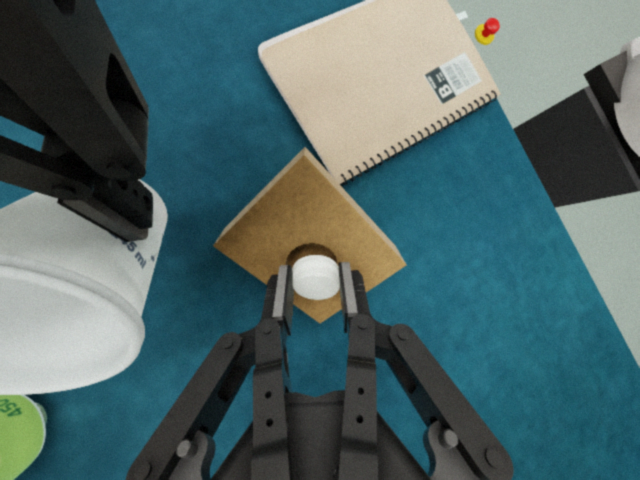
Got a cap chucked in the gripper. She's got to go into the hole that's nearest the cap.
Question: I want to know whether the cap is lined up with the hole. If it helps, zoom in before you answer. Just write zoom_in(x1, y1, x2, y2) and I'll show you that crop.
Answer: zoom_in(270, 220, 370, 320)
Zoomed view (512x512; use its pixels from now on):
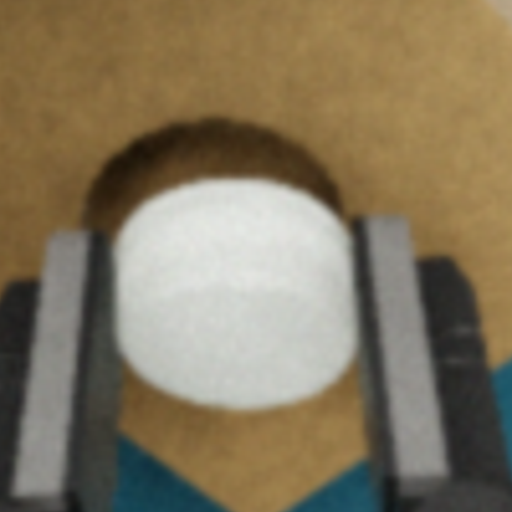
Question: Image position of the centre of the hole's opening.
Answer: (213, 233)
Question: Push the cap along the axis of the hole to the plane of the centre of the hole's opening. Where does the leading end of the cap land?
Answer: (232, 228)
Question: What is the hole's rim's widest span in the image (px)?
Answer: 265
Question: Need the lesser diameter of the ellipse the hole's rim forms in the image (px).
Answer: 214
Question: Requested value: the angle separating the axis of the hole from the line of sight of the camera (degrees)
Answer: 36
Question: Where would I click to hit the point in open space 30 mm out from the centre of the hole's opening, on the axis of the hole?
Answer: (214, 387)
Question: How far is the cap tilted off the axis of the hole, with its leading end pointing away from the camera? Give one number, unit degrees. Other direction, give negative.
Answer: -15
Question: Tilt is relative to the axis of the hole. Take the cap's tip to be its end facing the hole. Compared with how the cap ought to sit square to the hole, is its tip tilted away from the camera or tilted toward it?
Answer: Toward it
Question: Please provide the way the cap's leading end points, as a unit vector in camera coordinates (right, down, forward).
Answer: [-0.02, -0.71, 0.71]
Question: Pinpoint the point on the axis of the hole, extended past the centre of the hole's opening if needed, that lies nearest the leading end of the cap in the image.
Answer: (213, 257)
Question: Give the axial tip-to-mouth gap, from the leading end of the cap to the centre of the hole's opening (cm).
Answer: 0.5
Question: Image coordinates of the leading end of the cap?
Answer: (233, 252)
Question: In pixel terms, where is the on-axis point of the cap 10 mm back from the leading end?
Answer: (234, 315)
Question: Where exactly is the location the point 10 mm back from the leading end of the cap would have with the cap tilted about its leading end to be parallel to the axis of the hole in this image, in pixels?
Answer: (235, 300)
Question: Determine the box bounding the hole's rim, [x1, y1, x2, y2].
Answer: [79, 119, 344, 335]
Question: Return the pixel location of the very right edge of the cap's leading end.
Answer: (351, 250)
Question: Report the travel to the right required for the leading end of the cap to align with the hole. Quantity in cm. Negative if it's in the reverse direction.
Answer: -0.3
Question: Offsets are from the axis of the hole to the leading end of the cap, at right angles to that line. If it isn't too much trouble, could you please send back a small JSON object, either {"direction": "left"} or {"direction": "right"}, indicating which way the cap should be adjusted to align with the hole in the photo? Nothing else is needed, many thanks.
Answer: {"direction": "left"}
